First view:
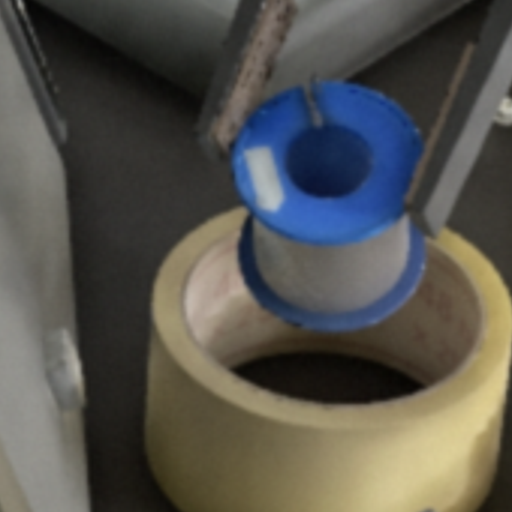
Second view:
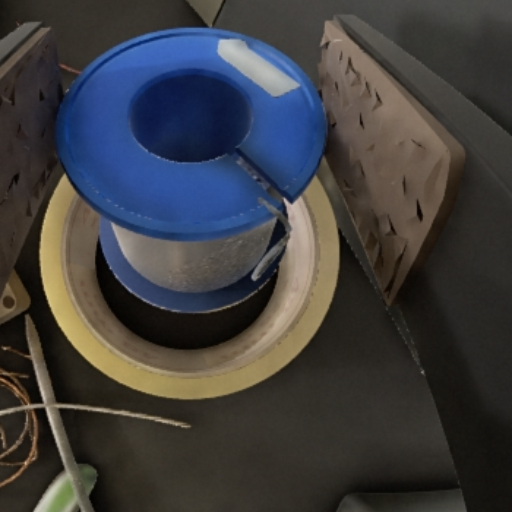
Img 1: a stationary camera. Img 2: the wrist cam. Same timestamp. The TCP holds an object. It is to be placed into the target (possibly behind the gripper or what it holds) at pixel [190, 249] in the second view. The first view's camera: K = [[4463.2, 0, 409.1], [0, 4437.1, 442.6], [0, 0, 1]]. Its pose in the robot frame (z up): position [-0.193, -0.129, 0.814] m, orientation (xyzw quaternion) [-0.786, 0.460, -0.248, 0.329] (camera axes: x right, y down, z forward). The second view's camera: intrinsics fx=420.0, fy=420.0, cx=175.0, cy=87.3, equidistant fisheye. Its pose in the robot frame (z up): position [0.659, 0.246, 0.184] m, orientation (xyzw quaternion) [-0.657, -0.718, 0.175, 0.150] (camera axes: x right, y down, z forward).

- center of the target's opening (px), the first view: [334, 308]
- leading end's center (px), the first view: [331, 253]
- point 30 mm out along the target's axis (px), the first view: [342, 221]
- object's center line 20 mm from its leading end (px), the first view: [330, 212]
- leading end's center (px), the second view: [194, 223]
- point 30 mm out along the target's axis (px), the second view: [193, 239]
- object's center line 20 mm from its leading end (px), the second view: [192, 182]
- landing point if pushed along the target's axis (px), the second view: [192, 233]
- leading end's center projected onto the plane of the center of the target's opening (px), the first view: [325, 318]
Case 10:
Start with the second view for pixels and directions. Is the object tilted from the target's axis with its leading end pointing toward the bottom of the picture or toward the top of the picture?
down
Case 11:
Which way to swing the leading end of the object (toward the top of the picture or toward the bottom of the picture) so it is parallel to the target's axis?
up
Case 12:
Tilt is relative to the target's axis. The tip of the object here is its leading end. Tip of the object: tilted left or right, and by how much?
Right by 2°
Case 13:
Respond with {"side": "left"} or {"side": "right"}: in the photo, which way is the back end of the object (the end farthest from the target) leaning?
{"side": "left"}
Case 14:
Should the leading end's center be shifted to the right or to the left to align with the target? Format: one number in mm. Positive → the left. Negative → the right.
0
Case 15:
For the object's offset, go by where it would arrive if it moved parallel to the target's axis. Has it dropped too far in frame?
No
